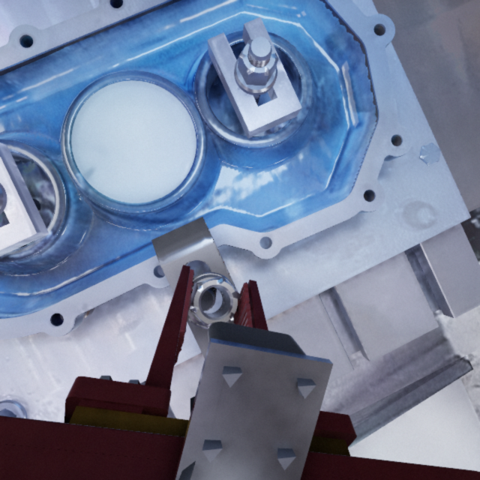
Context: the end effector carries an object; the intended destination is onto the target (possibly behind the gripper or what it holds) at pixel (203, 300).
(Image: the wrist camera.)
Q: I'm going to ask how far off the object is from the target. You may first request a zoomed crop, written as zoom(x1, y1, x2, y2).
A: zoom(150, 250, 250, 350)
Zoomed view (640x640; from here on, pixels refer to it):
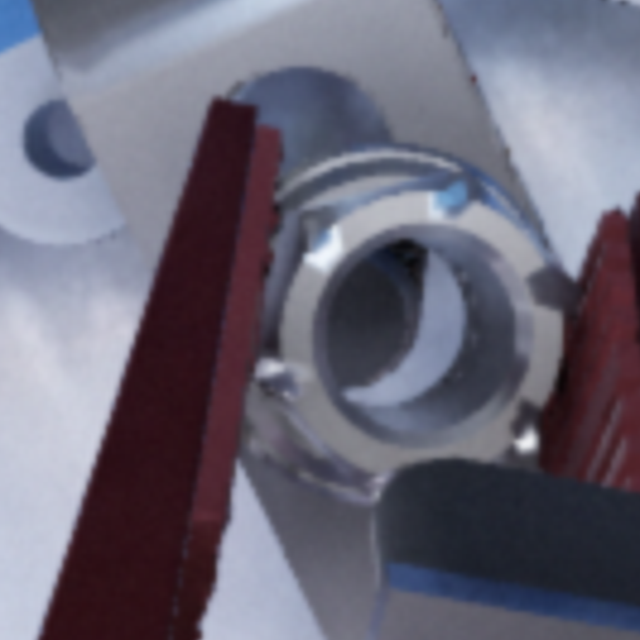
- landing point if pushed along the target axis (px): (386, 297)
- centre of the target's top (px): (342, 320)
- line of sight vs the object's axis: 8°
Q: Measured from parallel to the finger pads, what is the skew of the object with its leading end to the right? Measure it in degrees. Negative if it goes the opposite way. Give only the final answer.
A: 0
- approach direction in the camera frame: [-0.06, 0.00, 1.00]
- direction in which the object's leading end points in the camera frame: [-0.23, 0.14, 0.96]
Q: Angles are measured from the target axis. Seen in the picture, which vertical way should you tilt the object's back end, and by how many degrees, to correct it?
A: Down, 8°
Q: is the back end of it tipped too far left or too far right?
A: right
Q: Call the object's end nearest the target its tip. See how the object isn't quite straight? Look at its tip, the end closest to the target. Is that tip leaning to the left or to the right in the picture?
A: Left
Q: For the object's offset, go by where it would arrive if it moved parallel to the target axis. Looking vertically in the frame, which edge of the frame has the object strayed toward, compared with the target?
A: The top edge
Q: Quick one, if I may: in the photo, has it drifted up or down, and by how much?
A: Up, 2 mm
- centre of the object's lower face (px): (381, 319)
